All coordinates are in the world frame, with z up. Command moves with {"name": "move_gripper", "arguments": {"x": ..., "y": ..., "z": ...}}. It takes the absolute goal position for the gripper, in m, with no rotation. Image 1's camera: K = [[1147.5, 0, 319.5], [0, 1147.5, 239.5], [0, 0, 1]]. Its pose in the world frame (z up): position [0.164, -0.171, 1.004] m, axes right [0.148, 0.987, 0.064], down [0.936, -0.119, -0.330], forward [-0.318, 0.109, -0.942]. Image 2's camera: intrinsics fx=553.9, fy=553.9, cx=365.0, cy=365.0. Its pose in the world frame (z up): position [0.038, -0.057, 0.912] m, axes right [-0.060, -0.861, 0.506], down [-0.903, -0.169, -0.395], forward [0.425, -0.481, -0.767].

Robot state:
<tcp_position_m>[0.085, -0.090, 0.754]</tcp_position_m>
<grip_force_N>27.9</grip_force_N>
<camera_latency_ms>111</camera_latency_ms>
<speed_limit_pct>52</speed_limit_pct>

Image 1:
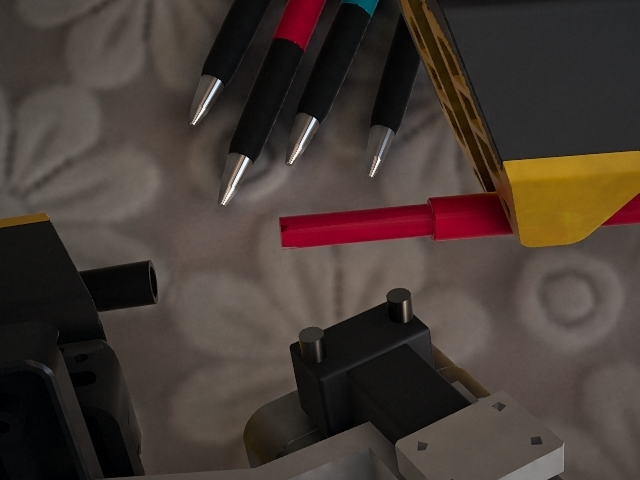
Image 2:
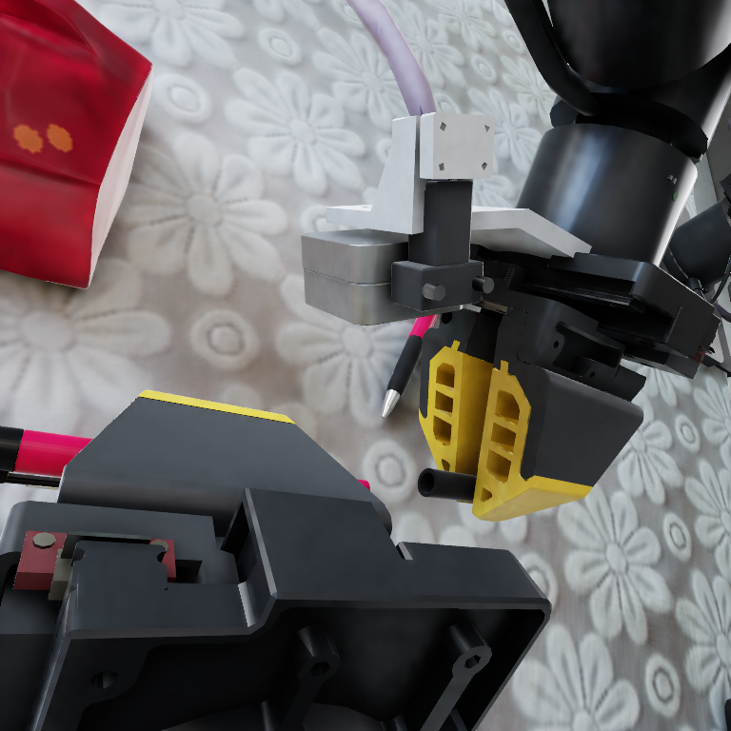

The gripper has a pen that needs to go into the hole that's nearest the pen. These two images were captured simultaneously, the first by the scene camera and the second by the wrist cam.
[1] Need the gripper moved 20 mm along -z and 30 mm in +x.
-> {"name": "move_gripper", "arguments": {"x": 0.115, "y": -0.090, "z": 0.734}}
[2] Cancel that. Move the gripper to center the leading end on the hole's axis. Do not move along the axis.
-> {"name": "move_gripper", "arguments": {"x": 0.092, "y": -0.090, "z": 0.753}}
